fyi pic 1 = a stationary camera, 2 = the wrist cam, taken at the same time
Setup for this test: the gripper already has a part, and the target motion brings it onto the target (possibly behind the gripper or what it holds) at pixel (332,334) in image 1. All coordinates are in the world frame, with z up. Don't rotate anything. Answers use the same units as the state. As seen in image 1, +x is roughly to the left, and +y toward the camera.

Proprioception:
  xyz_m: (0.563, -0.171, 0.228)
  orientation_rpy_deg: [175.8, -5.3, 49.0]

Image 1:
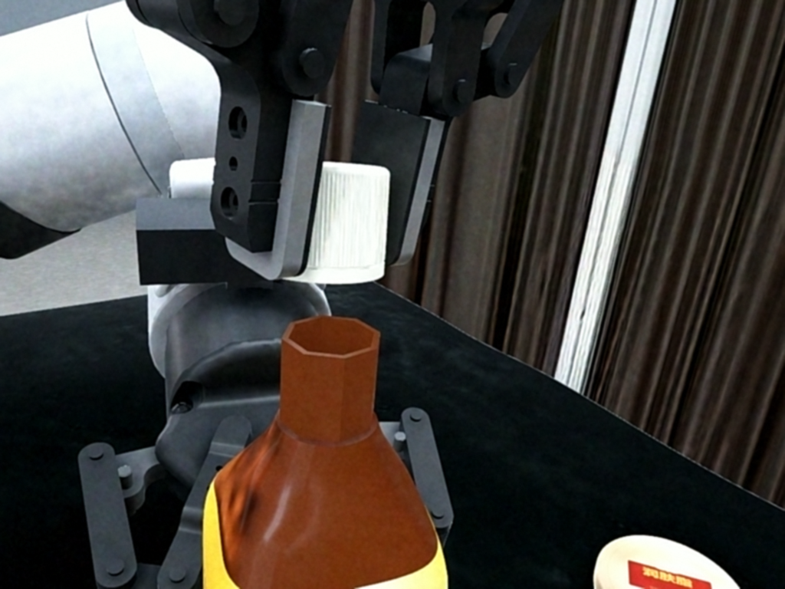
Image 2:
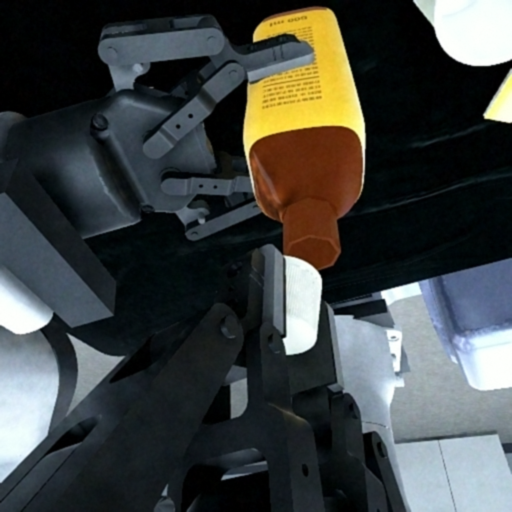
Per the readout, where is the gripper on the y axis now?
-0.171
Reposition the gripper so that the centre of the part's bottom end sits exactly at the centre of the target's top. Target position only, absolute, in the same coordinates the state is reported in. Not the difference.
(0.559, -0.161, 0.216)
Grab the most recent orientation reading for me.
[175.8, -5.3, 49.0]
